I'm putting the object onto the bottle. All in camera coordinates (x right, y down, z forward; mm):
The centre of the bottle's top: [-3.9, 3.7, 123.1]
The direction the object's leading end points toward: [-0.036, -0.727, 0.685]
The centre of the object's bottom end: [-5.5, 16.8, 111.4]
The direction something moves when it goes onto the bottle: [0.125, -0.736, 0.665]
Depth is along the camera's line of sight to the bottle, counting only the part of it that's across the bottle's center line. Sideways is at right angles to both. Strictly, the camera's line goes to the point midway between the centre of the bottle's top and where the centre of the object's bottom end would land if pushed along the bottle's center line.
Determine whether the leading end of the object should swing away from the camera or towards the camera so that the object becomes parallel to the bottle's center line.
towards

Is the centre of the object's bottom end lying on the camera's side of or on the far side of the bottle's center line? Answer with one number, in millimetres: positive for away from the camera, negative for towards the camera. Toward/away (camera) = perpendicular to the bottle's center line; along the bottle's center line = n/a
0

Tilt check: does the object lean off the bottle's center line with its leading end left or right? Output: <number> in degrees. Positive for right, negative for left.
-9
